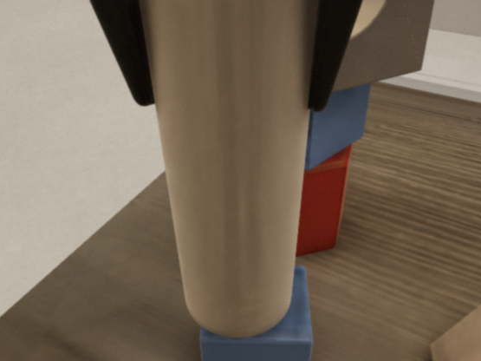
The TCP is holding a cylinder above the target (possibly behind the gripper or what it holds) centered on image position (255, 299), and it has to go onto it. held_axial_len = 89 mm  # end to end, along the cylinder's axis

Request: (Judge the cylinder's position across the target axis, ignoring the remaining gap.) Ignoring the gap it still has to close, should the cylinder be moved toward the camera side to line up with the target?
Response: Yes
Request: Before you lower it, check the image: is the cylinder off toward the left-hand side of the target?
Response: Yes
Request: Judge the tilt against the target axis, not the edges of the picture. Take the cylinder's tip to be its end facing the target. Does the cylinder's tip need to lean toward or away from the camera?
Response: It needs to lean toward the camera.
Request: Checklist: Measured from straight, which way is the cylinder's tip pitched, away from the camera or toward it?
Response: The tip is pitched 7° away from the camera.
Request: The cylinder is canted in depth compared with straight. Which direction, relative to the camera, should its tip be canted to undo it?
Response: Toward the camera
